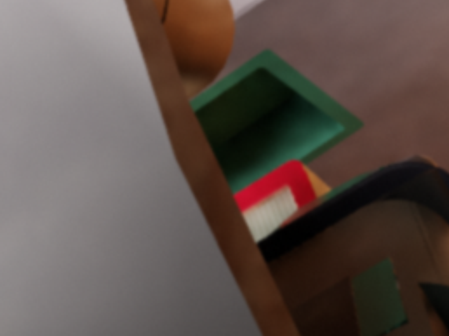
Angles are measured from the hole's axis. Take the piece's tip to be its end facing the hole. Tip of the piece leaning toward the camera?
No
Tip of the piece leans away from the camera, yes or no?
Yes
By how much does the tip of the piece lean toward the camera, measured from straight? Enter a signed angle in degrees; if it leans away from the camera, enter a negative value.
-3°
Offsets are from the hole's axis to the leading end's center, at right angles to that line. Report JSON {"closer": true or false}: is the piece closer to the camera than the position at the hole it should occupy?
{"closer": false}
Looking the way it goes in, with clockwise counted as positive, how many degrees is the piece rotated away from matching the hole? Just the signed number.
+4
